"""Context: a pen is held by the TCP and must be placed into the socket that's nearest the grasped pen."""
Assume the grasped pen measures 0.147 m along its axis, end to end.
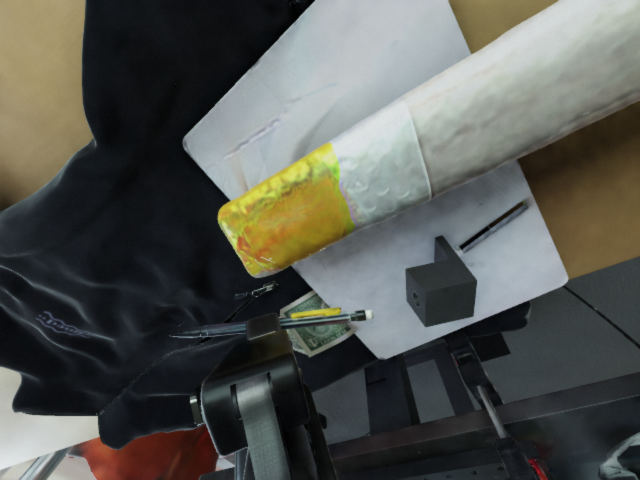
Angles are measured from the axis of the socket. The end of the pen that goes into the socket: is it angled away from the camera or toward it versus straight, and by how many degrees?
Toward the camera, 2°

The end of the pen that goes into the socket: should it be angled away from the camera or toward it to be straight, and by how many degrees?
Away from the camera, 2°

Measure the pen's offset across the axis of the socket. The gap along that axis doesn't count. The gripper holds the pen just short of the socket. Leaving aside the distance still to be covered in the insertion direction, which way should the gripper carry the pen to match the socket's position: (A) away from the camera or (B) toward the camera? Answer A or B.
B

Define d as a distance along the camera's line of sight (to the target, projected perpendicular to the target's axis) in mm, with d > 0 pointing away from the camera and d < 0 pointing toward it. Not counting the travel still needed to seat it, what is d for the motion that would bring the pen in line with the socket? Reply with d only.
-4

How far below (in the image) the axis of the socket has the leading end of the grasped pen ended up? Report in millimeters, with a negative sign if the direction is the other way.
3

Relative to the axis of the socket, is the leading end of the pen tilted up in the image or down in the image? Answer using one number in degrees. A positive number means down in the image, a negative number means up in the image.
6

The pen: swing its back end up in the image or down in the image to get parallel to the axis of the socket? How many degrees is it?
6 deg down
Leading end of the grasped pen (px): [372, 314]
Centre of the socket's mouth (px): [416, 299]
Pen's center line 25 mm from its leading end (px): [337, 318]
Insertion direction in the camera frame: [0.98, -0.21, 0.03]
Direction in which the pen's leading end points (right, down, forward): [0.99, -0.12, -0.03]
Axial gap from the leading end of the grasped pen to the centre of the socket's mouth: 32 mm
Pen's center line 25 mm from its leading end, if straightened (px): [338, 321]
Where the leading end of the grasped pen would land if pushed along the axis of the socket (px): [416, 304]
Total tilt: 6 deg
